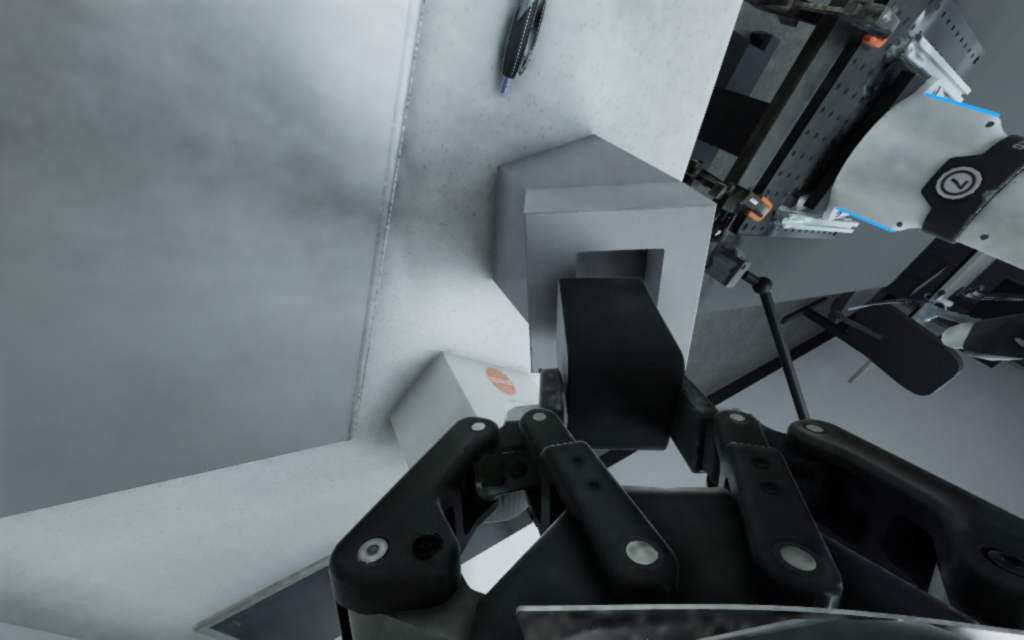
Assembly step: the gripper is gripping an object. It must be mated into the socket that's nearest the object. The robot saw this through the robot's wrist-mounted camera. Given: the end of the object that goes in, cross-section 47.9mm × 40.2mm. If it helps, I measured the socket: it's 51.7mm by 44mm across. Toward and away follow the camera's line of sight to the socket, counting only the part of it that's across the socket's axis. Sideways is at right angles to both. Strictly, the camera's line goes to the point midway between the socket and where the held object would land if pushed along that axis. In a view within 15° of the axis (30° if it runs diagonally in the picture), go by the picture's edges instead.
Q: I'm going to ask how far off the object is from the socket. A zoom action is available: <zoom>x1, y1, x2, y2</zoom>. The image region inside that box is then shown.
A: <zoom>430, 170, 730, 470</zoom>
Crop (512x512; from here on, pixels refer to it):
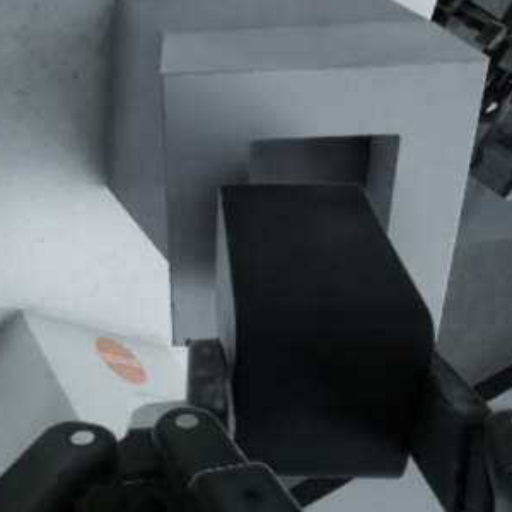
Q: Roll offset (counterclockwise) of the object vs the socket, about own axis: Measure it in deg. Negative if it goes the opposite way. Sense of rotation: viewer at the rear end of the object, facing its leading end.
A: -2
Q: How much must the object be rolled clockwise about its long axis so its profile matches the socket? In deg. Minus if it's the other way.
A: -2
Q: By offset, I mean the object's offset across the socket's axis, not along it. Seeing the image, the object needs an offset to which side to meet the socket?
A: The right
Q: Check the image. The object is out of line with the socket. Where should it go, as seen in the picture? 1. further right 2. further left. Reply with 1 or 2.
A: 1
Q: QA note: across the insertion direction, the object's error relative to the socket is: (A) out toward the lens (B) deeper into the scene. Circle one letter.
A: B
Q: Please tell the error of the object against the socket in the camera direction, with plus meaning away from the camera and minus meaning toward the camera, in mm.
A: +2.4 mm
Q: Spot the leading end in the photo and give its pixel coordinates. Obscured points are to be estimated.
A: (281, 245)
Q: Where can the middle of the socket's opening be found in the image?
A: (318, 215)
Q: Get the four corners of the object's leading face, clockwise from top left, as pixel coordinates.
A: (218, 184), (355, 184), (338, 301), (214, 300)
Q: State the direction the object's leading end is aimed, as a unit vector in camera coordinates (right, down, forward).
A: [0.05, -0.50, 0.86]
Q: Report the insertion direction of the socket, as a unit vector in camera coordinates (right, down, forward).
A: [0.05, -0.50, 0.87]
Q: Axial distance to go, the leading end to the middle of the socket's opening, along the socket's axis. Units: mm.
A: 7.0 mm
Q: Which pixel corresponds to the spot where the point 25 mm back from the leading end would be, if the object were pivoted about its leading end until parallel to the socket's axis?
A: (292, 288)
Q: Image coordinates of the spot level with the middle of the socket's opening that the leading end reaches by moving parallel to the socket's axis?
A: (278, 235)
